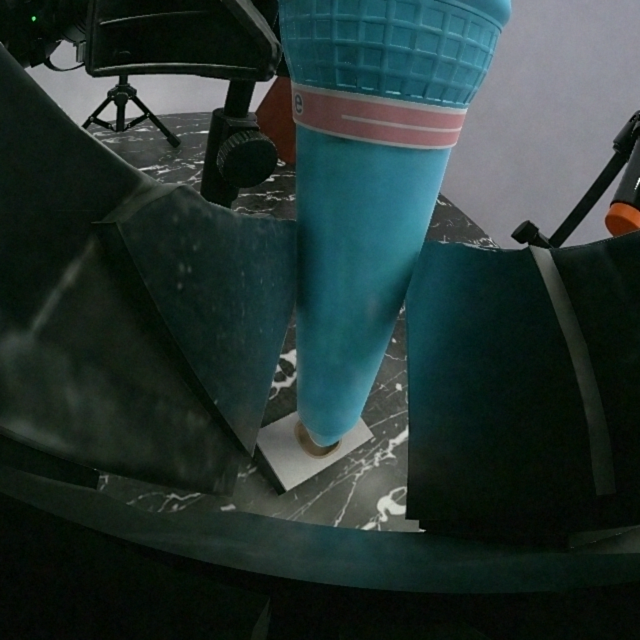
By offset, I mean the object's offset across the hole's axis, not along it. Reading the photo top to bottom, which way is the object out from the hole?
Toward the bottom

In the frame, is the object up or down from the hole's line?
It's down from the line in the frame.

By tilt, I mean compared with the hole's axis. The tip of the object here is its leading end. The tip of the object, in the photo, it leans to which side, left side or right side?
right

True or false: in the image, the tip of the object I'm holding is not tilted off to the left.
True

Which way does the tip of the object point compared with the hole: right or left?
Right

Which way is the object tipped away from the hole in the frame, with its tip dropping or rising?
dropping

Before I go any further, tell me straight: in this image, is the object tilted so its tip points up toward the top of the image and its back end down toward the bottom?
No
